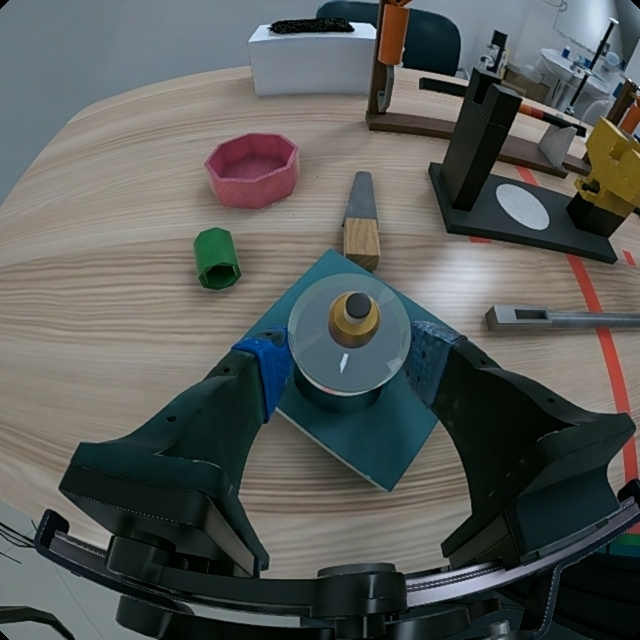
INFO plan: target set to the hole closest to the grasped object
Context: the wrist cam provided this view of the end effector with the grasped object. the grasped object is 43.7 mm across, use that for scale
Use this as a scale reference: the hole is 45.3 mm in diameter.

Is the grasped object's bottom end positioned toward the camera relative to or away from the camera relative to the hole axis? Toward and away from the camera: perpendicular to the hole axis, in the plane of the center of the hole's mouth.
away
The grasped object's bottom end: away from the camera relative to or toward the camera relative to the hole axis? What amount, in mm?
away, 5 mm
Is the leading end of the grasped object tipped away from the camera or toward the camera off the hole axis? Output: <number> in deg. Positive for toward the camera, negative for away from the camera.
-10
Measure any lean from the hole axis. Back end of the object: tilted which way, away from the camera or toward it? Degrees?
Toward the camera, 10°
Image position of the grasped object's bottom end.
(346, 342)
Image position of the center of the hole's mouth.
(342, 362)
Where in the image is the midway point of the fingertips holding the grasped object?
(346, 327)
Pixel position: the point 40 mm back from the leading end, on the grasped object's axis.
(355, 313)
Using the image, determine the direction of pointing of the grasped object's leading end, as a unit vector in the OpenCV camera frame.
[0.01, 0.29, 0.96]
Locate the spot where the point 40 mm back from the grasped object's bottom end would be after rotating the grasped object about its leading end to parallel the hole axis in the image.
(358, 292)
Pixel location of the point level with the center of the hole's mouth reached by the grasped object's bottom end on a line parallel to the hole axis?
(344, 350)
